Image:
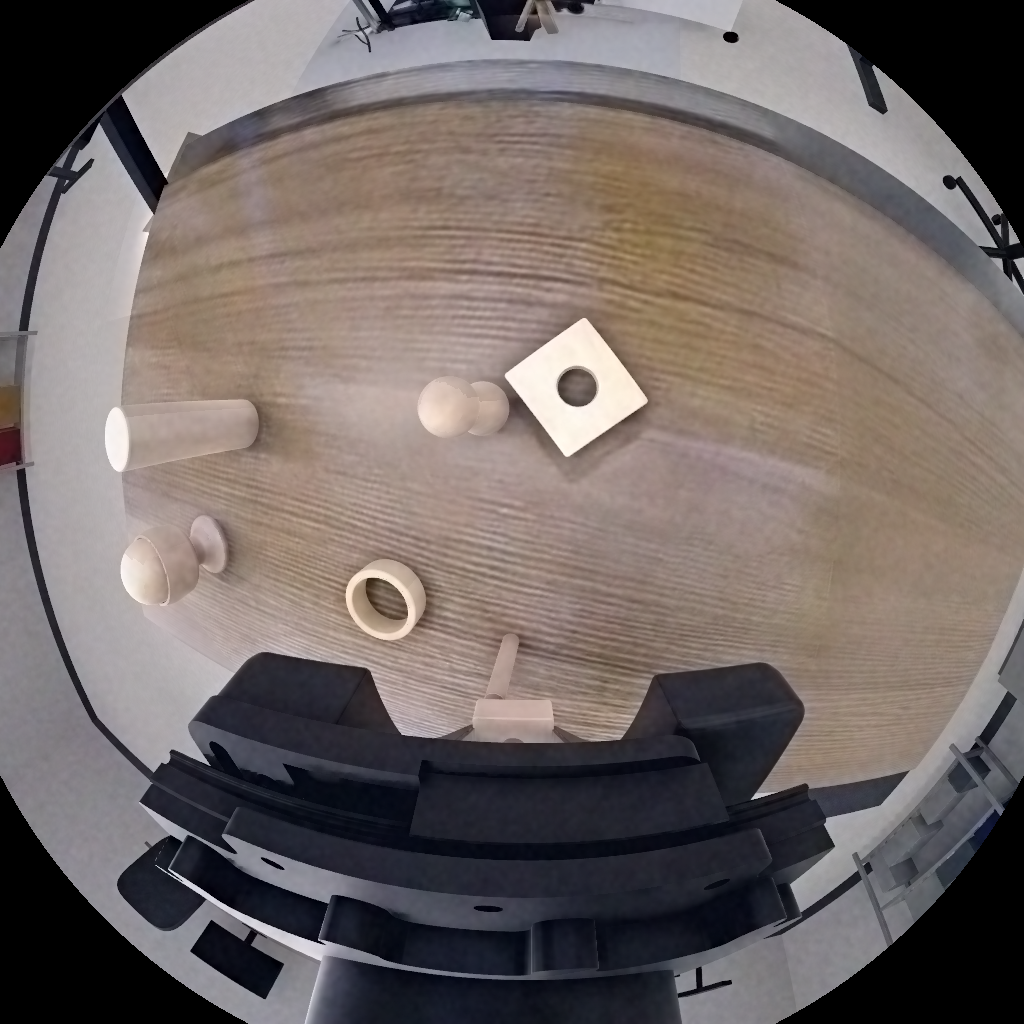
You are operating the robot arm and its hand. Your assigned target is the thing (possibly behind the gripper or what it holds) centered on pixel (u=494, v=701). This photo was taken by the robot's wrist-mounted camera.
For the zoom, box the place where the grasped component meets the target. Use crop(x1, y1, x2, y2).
crop(440, 690, 550, 800)
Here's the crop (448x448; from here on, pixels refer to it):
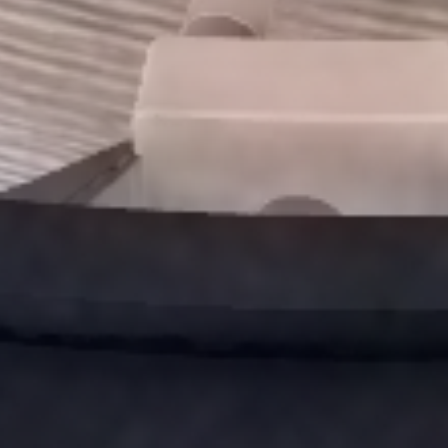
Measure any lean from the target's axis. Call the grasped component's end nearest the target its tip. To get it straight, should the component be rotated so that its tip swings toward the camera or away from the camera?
Toward the camera
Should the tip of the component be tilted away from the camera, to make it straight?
No
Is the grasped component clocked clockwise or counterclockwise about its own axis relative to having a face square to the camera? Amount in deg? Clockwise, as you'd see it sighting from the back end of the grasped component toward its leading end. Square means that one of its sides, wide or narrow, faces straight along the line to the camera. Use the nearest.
Counterclockwise, 2 deg
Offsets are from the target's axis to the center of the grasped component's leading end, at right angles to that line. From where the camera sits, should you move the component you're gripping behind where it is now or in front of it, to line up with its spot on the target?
In front
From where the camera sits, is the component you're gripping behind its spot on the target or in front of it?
Behind
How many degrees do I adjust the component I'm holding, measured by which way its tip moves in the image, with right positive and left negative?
4°
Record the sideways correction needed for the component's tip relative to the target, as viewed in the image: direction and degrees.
Right, 4°
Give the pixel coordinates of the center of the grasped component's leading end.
(300, 157)
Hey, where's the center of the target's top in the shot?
(220, 46)
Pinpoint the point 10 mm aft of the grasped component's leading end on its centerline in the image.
(298, 211)
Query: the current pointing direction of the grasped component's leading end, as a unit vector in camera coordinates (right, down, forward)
[0.03, -0.02, 1.00]
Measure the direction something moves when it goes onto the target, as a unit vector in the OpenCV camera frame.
[0.14, -0.24, 0.96]
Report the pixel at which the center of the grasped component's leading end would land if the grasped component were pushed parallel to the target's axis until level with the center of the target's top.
(309, 113)
